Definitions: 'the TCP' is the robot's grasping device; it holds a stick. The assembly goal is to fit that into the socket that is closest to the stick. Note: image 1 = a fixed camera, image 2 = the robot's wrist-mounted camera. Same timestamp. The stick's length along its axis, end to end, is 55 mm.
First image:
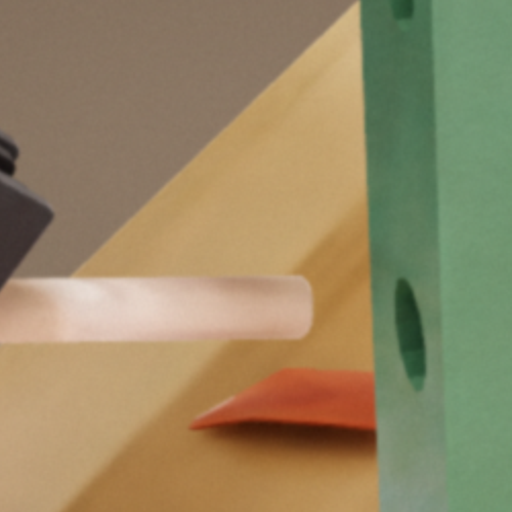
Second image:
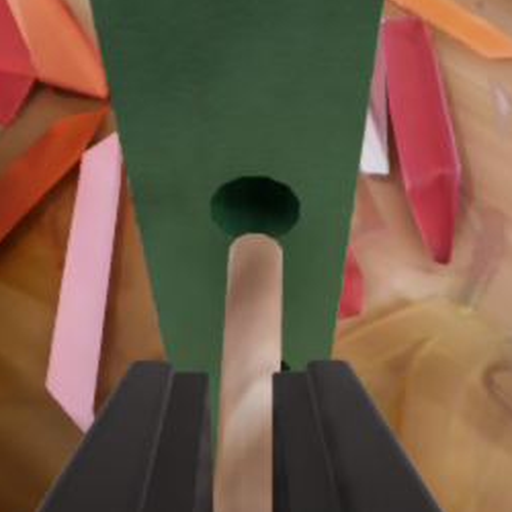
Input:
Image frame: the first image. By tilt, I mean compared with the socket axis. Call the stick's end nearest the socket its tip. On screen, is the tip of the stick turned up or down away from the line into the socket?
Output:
down
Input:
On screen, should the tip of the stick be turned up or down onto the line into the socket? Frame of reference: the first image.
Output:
up
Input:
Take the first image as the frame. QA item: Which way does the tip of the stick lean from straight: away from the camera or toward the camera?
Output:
The tip leans 3° away from the camera.
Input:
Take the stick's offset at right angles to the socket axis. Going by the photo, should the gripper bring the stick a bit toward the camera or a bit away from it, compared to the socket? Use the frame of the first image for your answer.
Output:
A bit away from the camera, 3 mm.
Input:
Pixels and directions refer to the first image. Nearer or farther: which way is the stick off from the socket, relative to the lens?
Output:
Nearer
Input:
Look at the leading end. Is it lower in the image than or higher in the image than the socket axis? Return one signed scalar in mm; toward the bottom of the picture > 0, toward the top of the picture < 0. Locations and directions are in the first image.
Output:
-5
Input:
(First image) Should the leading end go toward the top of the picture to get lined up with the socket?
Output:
no
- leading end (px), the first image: (306, 307)
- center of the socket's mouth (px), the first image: (410, 334)
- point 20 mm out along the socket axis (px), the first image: (235, 361)
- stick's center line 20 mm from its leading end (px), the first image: (129, 309)
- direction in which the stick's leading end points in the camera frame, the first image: [0.96, -0.02, 0.27]
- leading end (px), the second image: (256, 250)
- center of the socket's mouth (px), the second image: (255, 210)
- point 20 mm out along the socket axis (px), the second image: (254, 329)
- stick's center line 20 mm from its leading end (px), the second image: (251, 370)
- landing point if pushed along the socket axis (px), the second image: (256, 181)
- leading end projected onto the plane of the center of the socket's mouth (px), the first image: (409, 291)
